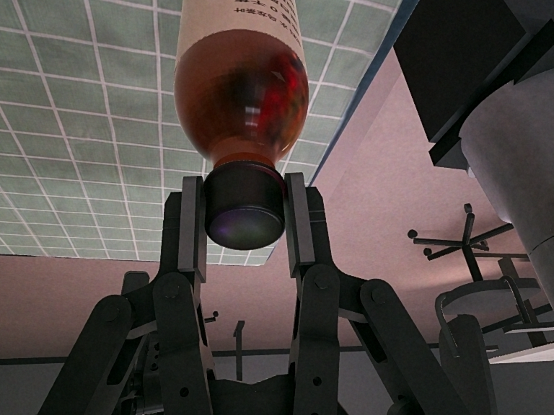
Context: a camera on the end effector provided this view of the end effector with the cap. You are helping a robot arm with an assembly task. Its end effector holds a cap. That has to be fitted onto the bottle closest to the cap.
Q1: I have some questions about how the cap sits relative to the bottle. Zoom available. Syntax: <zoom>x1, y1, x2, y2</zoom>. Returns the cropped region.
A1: <zoom>160, 110, 280, 230</zoom>
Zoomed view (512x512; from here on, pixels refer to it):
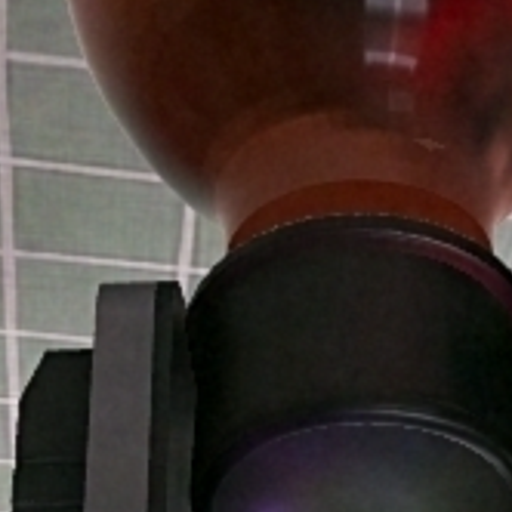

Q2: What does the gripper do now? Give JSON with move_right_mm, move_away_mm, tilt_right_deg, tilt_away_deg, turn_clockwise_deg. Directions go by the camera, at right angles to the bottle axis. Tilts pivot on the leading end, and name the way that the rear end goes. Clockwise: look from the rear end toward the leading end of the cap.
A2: {"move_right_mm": 0.0, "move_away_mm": -0.5, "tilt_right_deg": 1, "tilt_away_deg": 7, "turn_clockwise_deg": 0}

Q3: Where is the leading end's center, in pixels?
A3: (362, 337)

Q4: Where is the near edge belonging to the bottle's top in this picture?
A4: (358, 178)

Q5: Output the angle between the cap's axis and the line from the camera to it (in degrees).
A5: 48°

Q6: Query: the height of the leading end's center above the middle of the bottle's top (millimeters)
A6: 8.2 mm

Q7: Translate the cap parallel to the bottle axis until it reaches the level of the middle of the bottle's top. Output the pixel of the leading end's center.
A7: (360, 269)
